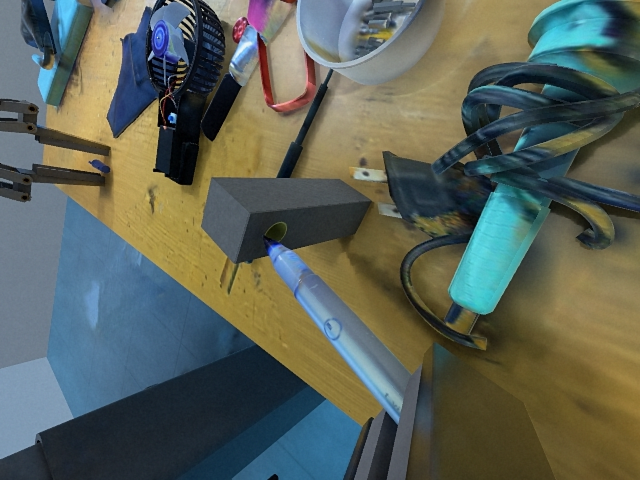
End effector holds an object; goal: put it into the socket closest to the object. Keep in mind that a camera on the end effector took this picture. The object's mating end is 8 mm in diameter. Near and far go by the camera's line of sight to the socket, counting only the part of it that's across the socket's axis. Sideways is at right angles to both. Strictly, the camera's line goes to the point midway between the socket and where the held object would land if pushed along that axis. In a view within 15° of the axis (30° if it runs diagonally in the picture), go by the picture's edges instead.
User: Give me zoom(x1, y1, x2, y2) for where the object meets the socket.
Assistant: zoom(210, 180, 320, 290)
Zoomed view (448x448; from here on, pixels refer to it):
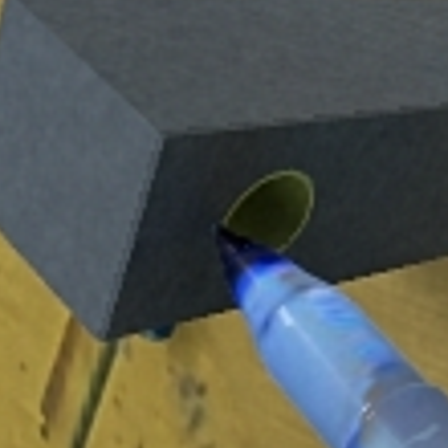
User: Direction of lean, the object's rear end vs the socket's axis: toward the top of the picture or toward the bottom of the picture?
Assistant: Down
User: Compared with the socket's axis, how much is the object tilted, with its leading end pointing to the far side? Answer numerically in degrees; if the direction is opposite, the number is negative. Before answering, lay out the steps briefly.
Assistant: Leading end at (215, 226)
20 mm back along its center line: (336, 366)
If it were straight, that would be at (358, 364)
The difference has a component of 12.6 px to the near side
At about 5.58 px/mm, that's 12.6 / 5.58 = 2.3 mm
Its rear end leans asin(2.3 / 20) = 7° that way, so its leading end points to the far side
Answer: +7
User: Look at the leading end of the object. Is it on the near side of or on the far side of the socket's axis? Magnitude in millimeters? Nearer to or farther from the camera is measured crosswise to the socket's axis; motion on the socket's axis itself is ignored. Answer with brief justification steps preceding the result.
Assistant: Leading end at (215, 226), socket at (267, 220)
Gap along the axis ≈ 0.1 mm
Pushed straight in, it lands at (214, 225)
Its miss has a component of 34.4 px to the near side
Scale that way ≈ 6.33 px/mm
Offset = 34.4 / 6.33 = 5.4 mm
Answer: 5.4 mm to the near side
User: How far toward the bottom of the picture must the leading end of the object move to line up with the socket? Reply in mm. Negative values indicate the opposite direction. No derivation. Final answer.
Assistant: -3.7
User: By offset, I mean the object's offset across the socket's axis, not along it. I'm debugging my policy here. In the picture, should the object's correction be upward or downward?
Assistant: Upward
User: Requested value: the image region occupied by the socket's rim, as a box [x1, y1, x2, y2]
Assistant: [222, 175, 309, 264]
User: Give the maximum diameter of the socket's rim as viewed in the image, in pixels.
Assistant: 108
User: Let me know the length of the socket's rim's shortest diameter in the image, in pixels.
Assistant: 61
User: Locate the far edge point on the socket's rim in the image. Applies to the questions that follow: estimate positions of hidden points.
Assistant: (288, 241)
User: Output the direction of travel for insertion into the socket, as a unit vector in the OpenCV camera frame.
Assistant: [-0.68, -0.57, 0.46]
